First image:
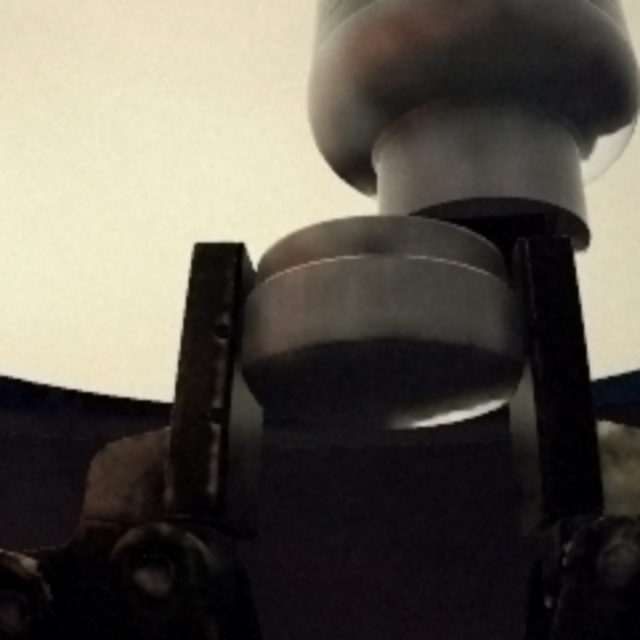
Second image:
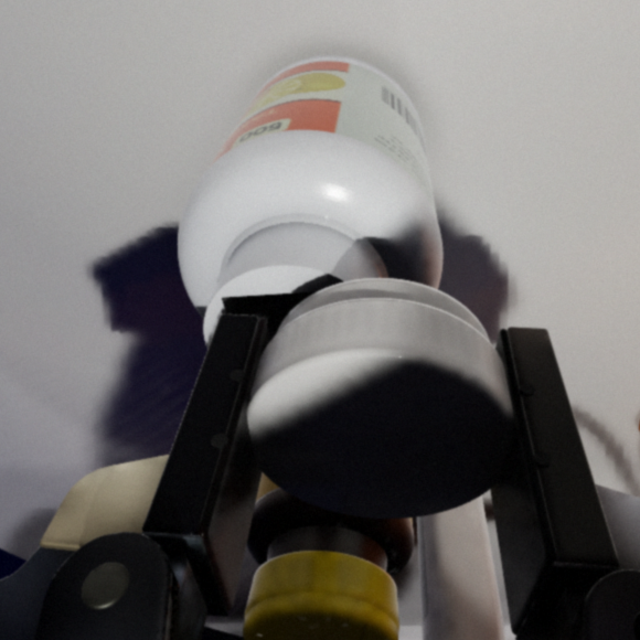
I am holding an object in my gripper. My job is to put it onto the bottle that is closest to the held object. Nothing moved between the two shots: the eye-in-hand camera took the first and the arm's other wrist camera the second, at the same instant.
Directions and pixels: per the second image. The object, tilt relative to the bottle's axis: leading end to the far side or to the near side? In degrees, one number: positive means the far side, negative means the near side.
-3

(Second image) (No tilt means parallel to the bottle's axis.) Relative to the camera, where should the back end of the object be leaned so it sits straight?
Toward the camera
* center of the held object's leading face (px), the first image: [381, 280]
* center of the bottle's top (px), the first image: [484, 249]
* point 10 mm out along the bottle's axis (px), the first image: [488, 313]
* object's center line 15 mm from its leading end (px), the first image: [382, 378]
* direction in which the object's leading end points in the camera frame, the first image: [-0.03, -0.82, 0.57]
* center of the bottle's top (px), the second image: [293, 342]
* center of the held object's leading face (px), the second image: [380, 364]
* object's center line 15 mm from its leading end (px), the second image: [378, 438]
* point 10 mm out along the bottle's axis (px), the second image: [285, 382]
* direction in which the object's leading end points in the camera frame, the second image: [0.08, -0.65, 0.76]
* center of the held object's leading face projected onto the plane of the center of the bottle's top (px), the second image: [380, 346]
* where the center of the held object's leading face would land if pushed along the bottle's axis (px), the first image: [381, 250]
